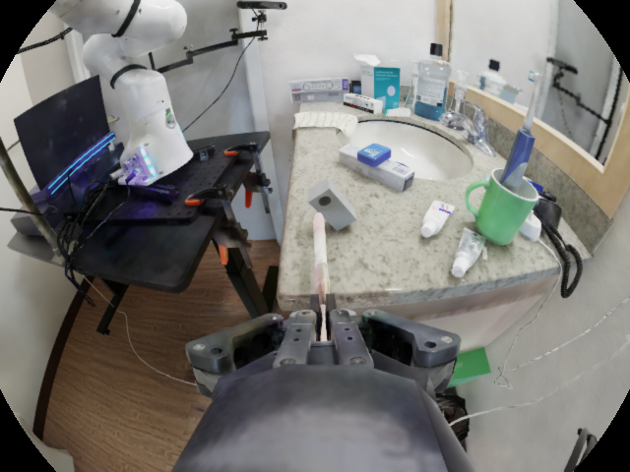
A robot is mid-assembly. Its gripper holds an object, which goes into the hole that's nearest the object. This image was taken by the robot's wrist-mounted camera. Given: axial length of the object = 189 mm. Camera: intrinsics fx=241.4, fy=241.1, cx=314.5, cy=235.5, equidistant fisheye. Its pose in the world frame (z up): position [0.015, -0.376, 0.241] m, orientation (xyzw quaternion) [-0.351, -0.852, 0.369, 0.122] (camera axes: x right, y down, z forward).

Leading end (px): [318, 214]
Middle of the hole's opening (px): [324, 201]
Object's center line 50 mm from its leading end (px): [319, 246]
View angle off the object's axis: 37°
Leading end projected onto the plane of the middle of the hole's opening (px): [317, 204]
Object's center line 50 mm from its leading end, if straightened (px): [320, 247]
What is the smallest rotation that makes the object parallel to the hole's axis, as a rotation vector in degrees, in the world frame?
[-2, 2, 1]
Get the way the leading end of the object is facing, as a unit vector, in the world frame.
[-0.67, -0.74, -0.04]
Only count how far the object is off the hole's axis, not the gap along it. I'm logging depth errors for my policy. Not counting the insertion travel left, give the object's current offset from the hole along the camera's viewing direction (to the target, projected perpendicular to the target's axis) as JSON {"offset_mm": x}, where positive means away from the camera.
{"offset_mm": 4.3}
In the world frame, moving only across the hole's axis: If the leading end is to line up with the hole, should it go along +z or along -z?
+z
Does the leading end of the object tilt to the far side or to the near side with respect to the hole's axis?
Far side
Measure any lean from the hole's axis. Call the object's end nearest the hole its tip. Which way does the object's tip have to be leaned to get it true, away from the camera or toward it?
Toward
